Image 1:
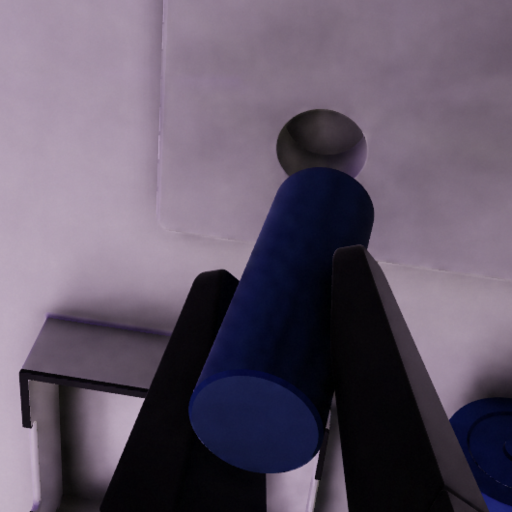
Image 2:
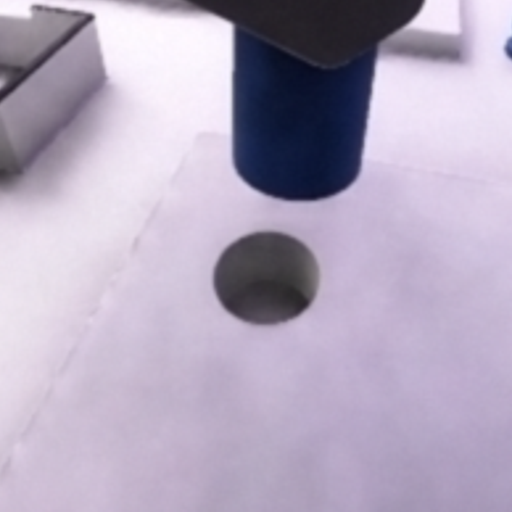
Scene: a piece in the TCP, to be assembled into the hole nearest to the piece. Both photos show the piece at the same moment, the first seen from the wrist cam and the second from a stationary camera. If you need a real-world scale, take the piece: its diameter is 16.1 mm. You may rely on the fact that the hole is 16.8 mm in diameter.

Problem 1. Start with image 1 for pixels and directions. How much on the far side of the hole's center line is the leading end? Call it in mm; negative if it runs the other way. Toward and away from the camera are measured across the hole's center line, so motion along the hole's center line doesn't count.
-4.3

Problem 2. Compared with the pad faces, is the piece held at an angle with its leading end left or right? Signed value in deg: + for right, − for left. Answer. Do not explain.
0

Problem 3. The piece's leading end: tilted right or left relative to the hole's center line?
right

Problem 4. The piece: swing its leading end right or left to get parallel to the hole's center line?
left

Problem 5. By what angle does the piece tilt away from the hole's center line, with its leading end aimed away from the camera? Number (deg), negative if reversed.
0

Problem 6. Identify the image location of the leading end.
(324, 210)

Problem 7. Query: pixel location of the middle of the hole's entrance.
(321, 150)

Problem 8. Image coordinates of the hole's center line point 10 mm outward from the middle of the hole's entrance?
(317, 177)

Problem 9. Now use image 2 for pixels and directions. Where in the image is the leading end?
(296, 160)

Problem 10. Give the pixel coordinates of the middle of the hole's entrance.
(267, 274)

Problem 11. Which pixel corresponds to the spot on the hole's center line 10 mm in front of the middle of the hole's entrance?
(267, 233)

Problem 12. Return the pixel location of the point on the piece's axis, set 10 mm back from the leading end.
(301, 92)

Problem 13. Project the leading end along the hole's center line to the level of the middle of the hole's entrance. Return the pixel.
(291, 289)

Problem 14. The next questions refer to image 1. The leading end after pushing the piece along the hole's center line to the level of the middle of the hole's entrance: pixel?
(334, 131)
